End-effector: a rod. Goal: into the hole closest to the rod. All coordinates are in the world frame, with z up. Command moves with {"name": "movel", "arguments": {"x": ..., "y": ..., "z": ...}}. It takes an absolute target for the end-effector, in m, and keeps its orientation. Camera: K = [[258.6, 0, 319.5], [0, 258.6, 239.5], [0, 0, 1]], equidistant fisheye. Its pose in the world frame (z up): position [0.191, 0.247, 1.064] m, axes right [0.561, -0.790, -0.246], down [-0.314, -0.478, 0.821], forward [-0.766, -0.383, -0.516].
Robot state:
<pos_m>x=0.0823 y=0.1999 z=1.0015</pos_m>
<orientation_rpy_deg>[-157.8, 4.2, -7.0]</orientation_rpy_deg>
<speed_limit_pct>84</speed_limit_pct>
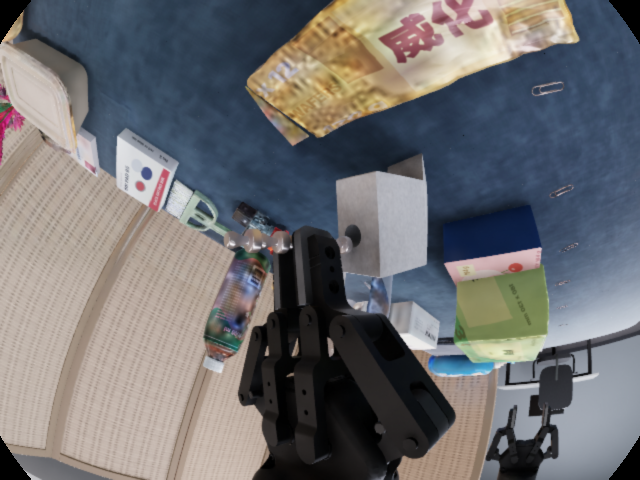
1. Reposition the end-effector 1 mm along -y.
{"name": "movel", "arguments": {"x": 0.0823, "y": 0.1989, "z": 1.0015}}
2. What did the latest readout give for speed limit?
84%
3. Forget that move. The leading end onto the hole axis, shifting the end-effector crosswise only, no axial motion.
{"name": "movel", "arguments": {"x": 0.0873, "y": 0.2023, "z": 0.9981}}
